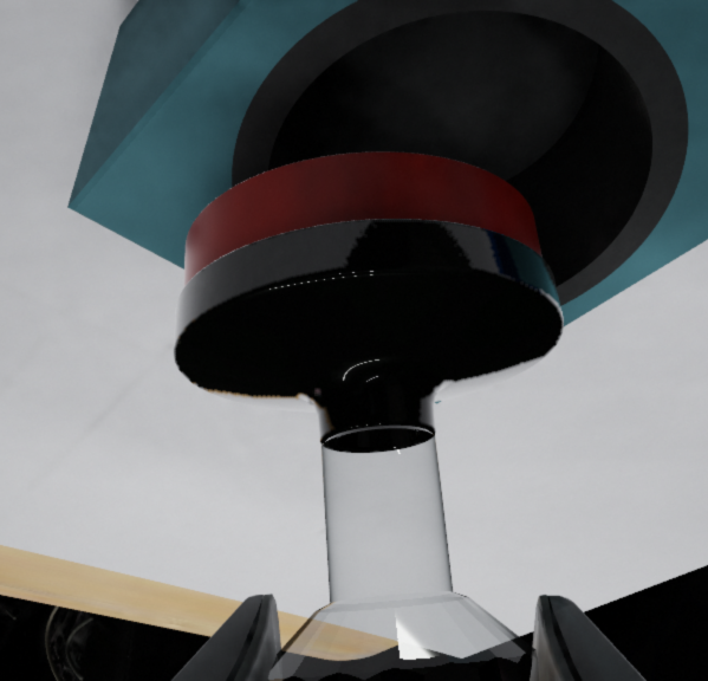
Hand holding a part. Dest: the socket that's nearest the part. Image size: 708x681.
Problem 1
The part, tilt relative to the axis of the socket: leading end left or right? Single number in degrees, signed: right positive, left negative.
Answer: 1
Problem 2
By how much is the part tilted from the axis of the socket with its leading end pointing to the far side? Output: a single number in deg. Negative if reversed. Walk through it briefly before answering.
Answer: If it were straight, the part would be seen about 44° from end-on
It's seen about 62° from end-on
Its rear end leans 62 - 44 = 18° to the far side, so its leading end points to the near side
=> -18
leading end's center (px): [362, 253]
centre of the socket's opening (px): [459, 194]
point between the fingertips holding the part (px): [400, 642]
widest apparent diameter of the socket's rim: 390 px
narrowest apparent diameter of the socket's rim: 300 px
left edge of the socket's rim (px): [272, 222]
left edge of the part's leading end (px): [195, 274]
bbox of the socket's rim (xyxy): [268, 11, 652, 318]
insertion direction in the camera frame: [-0.07, -0.77, 0.63]
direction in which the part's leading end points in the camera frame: [-0.09, -0.93, 0.36]
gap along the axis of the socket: 10.3 mm
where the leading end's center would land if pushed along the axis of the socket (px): [358, 206]
